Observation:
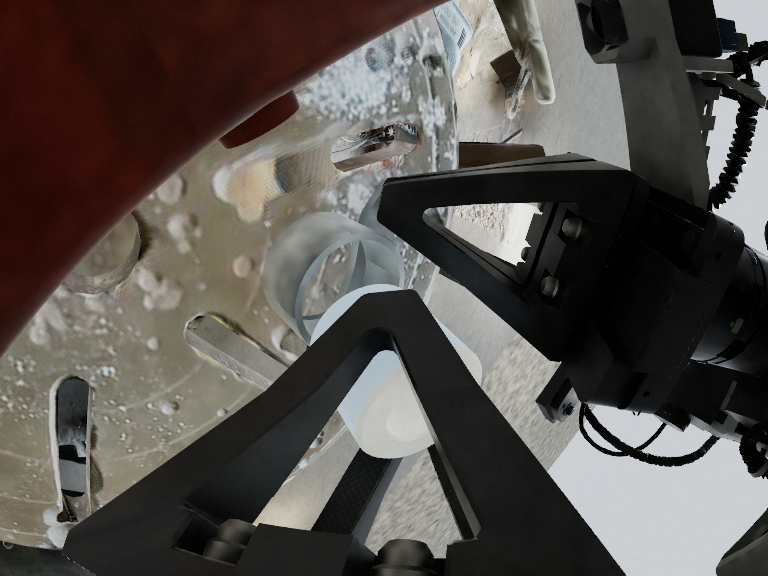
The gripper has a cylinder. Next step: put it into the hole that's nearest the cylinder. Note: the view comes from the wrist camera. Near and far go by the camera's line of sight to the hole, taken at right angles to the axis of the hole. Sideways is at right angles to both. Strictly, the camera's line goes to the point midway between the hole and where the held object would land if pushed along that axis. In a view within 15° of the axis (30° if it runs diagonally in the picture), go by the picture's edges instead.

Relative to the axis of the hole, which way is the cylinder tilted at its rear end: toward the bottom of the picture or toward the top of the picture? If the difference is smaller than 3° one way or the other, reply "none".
down
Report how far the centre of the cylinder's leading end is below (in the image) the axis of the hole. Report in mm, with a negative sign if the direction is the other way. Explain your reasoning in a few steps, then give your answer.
Leading end at (365, 335), hole at (354, 296)
Gap along the axis ≈ 9.6 mm
Pushed straight in, it lands at (346, 320)
Its miss has a component of 23.6 px toward the bottom of the picture
Scale that way ≈ 3.34 px/mm
Offset = 23.6 / 3.34 = 7.1 mm
So: 7.1
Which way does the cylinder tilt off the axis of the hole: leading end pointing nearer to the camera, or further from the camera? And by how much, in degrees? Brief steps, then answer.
Leading end at (365, 335)
20 mm back along its center line: (399, 378)
If it were straight, that would be at (411, 372)
The difference has a component of 4.3 px nearer to the camera
At about 2.16 px/mm, that's 4.3 / 2.16 = 2.0 mm
Its rear end leans asin(2.0 / 20) = 6° that way, so its leading end points further from the camera
So: 6° further
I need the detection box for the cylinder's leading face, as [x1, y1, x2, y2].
[307, 281, 416, 382]
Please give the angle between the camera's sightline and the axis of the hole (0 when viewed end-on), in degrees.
44
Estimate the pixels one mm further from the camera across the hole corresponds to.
2.4
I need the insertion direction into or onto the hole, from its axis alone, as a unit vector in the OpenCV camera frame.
[-0.62, -0.40, 0.68]
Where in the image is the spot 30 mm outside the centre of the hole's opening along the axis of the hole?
(423, 346)
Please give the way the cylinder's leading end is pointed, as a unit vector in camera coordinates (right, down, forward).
[-0.47, -0.46, 0.76]
